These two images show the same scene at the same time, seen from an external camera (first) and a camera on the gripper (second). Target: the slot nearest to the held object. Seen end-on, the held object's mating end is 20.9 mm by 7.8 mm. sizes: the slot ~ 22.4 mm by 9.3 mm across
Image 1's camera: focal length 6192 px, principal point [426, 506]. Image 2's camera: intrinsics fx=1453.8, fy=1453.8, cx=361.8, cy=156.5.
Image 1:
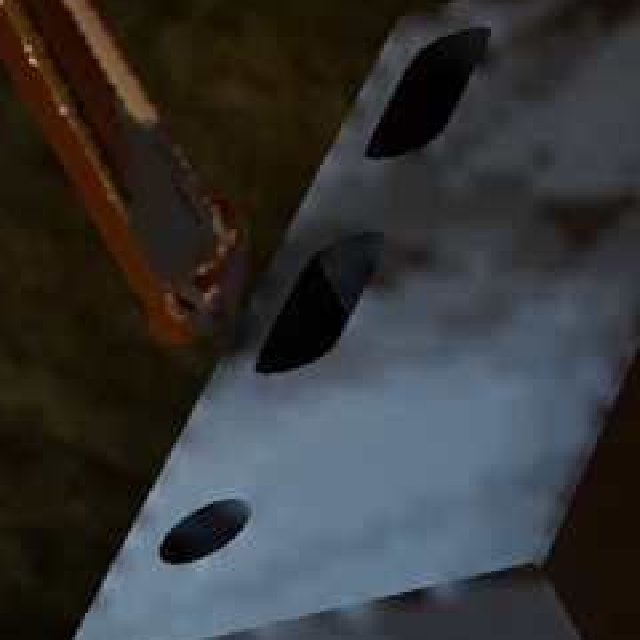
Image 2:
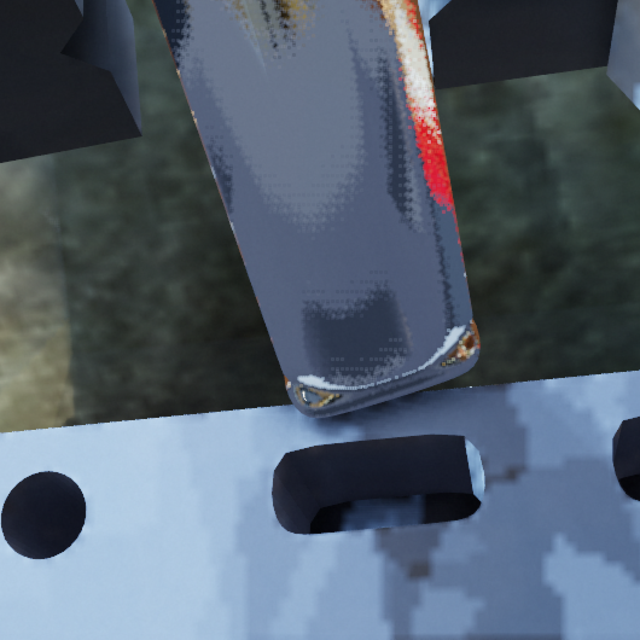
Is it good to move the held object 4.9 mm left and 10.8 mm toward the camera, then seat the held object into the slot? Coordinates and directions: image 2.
Not yet. Twist the held object 12 deg clockwise, as seen from its rear end. Then make that move, and slide it straight in.
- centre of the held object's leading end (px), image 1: [214, 302]
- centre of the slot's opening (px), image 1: [321, 302]
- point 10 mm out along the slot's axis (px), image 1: [272, 217]
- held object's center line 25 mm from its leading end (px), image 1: [91, 88]
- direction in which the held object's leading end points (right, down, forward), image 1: [0.44, 0.78, 0.44]
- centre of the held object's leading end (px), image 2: [385, 368]
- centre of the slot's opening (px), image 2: [377, 483]
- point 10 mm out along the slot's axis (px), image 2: [367, 460]
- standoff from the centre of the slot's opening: 1.8 mm
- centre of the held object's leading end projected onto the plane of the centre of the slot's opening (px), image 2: [386, 373]
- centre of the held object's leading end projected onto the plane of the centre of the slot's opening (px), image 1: [223, 317]

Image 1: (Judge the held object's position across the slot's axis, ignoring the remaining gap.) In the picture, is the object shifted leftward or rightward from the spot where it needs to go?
It's shifted leftward.

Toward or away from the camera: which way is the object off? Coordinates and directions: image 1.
Away from the camera

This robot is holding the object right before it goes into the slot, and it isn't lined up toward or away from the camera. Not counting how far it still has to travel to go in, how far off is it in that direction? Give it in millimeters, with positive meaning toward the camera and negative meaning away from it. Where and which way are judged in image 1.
-8.0 mm
